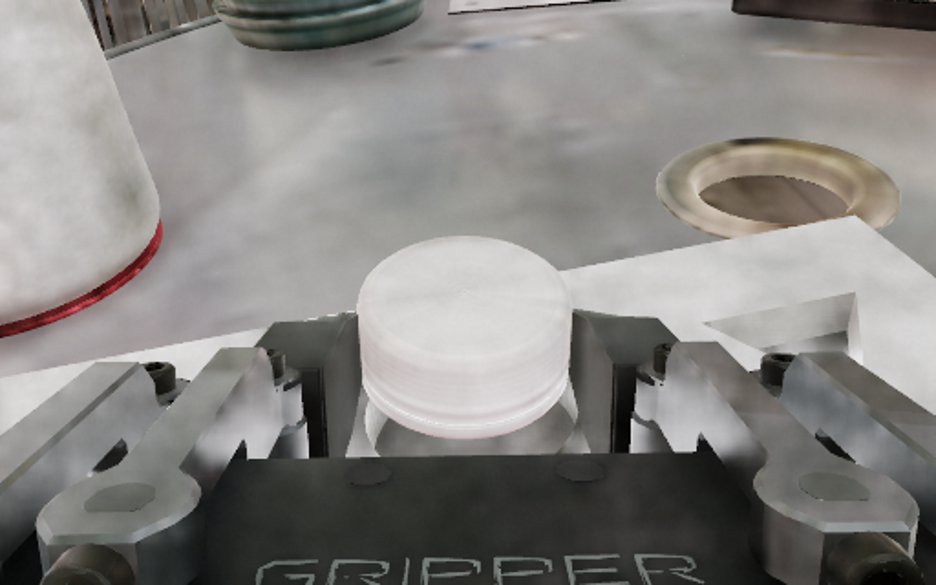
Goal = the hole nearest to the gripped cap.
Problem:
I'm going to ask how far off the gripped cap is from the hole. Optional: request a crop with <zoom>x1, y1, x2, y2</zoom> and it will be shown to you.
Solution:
<zoom>230, 175, 640, 585</zoom>
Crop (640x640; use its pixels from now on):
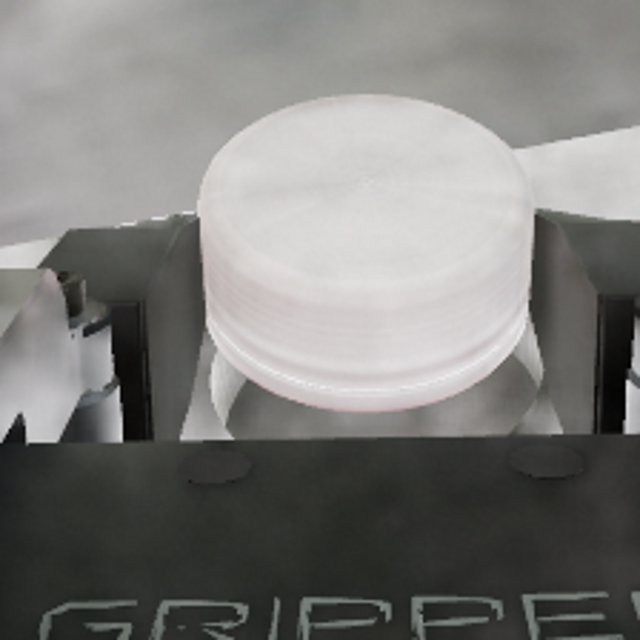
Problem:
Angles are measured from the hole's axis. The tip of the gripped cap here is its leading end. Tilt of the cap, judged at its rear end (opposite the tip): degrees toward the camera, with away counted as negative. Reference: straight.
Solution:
4°
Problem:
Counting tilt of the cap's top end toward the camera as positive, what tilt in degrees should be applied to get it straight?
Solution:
-4°
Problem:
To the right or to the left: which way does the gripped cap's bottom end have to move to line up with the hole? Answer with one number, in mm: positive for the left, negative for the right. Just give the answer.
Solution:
-0.3
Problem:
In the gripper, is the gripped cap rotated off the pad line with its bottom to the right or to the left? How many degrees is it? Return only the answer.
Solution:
0°
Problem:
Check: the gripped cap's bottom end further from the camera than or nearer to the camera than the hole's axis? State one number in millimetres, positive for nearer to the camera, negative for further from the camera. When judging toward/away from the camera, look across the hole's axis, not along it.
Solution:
-5.9
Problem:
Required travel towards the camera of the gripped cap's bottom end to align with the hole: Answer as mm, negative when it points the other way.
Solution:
5.9
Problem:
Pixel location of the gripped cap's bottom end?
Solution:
(366, 291)
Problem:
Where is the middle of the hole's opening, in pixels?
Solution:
(376, 358)
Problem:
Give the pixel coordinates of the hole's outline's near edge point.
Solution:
(391, 485)
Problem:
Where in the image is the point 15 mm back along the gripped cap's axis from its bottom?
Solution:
(366, 203)
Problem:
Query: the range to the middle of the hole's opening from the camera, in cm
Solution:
16.4 cm
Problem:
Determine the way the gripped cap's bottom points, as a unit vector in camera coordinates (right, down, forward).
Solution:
[0.00, 0.78, 0.62]
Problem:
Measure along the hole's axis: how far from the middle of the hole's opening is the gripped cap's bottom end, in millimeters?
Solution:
6.5 mm
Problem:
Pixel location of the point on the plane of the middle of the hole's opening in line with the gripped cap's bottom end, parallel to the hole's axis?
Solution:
(370, 328)
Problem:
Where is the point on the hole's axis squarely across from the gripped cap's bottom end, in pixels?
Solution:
(371, 320)
